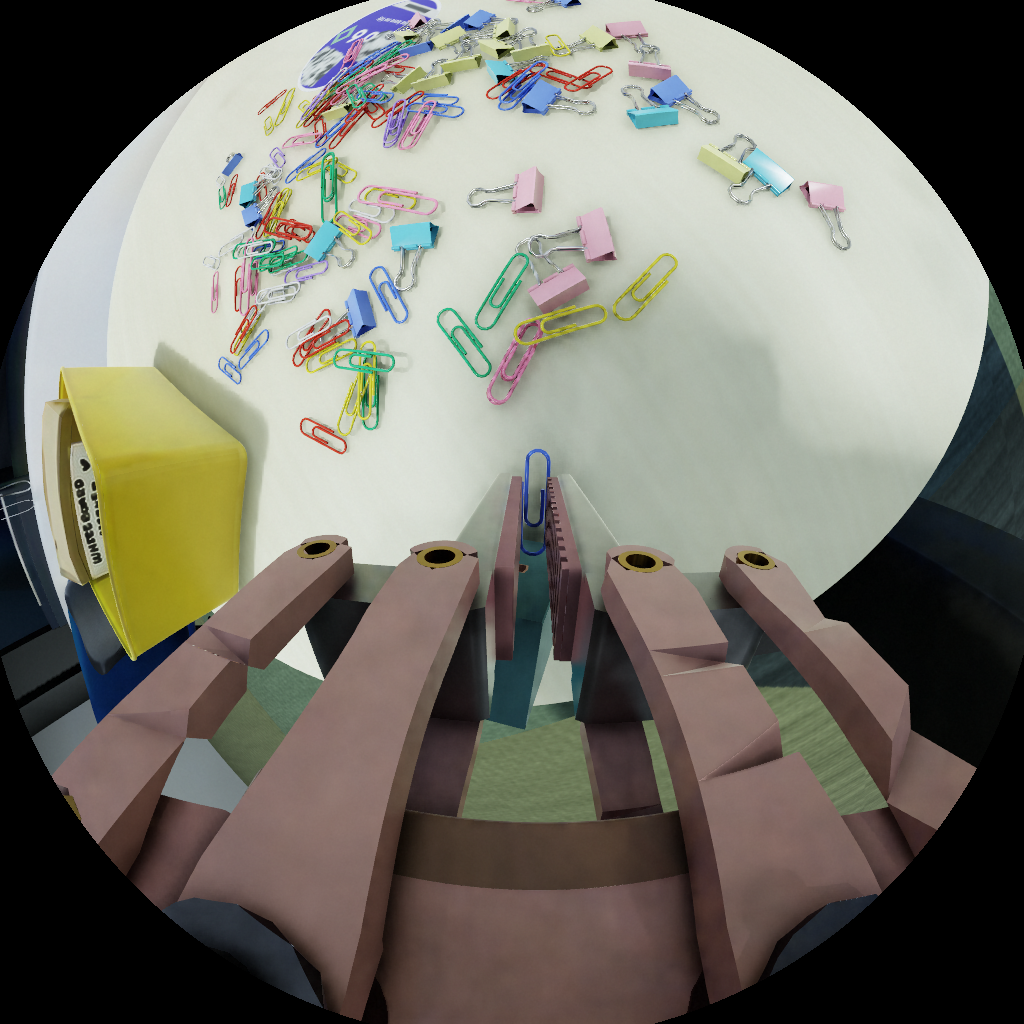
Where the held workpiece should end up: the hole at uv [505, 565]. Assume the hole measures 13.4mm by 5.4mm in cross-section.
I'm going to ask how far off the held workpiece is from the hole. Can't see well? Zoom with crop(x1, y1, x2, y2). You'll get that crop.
crop(460, 450, 610, 600)
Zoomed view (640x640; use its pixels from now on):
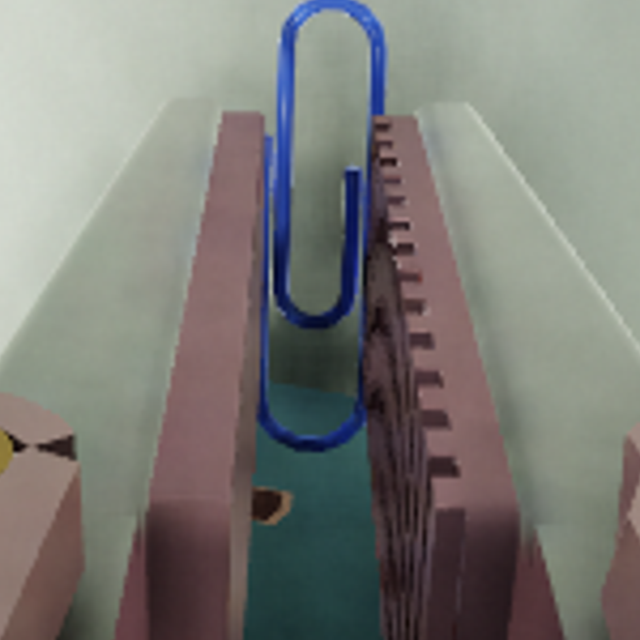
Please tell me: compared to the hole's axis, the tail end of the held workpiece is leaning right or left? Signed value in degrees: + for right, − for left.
-4
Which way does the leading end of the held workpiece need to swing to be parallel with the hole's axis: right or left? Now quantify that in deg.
Left, 4°
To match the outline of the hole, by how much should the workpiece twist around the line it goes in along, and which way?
Clockwise, 10°.
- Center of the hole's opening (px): [193, 491]
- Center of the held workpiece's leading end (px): [309, 451]
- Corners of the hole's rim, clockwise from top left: [120, 461], [288, 494], [271, 522], [97, 487]
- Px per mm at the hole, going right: 13.4
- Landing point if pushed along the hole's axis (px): [303, 502]
